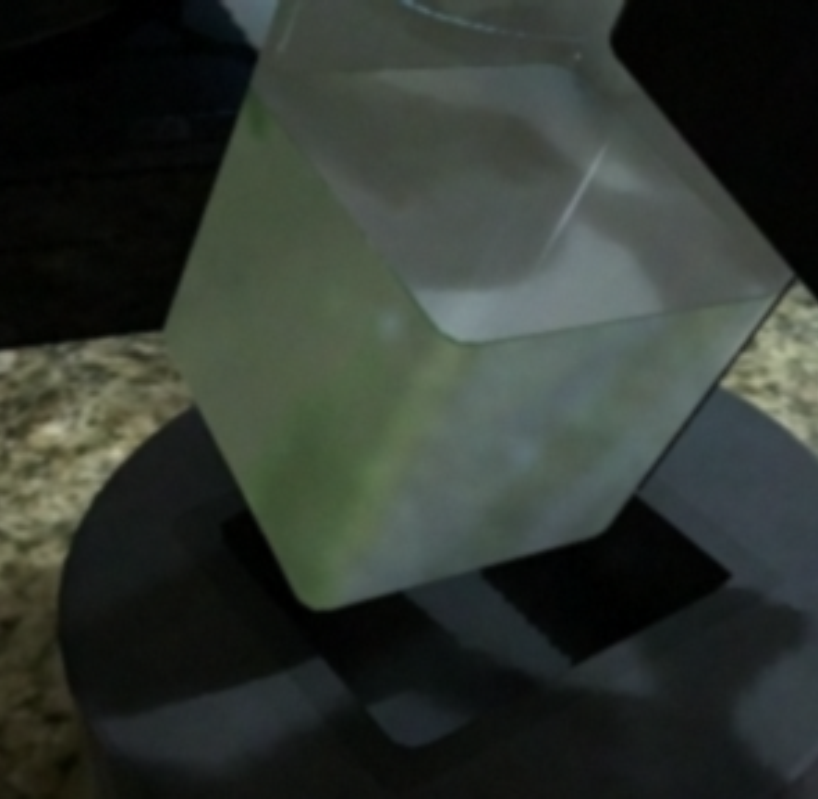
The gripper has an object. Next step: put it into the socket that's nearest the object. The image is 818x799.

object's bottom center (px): (385, 435)
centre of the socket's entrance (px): (467, 551)
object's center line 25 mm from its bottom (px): (426, 355)
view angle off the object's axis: 45°
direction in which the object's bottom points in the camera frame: [-0.36, 0.64, 0.68]
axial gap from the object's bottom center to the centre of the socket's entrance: 21.6 mm
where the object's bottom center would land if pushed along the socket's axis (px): (389, 516)
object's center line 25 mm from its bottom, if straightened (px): (379, 334)

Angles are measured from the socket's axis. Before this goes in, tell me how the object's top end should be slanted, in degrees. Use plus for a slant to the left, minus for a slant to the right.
+21°

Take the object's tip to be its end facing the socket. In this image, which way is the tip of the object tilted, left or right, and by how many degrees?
Left, 21 degrees

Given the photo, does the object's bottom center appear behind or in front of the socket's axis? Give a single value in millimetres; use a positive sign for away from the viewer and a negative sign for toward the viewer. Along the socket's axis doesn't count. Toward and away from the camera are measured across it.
12.3

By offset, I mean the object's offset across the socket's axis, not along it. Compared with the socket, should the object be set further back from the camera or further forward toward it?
Further forward

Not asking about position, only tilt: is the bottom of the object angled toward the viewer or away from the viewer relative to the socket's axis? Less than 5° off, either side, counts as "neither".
away

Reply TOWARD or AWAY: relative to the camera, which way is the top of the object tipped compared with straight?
TOWARD

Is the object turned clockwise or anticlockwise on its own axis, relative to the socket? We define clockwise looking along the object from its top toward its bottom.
clockwise
